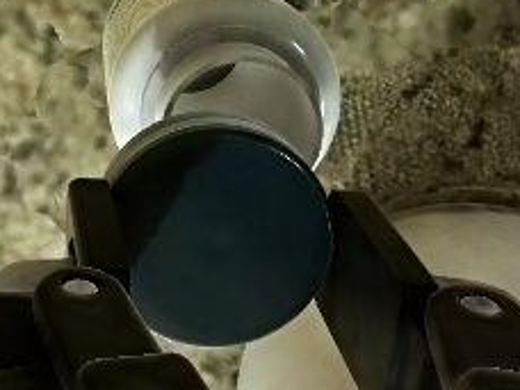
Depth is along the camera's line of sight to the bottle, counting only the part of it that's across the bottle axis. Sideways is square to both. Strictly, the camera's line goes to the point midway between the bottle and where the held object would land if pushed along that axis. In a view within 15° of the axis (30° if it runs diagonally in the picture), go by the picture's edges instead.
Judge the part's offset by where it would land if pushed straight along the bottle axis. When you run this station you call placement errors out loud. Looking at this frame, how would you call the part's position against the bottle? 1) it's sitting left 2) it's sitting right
1
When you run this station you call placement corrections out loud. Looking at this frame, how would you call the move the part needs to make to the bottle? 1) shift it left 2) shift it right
2
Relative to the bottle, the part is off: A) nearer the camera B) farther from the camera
B
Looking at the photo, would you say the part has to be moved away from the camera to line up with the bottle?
No
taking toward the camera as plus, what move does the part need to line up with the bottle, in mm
+5 mm
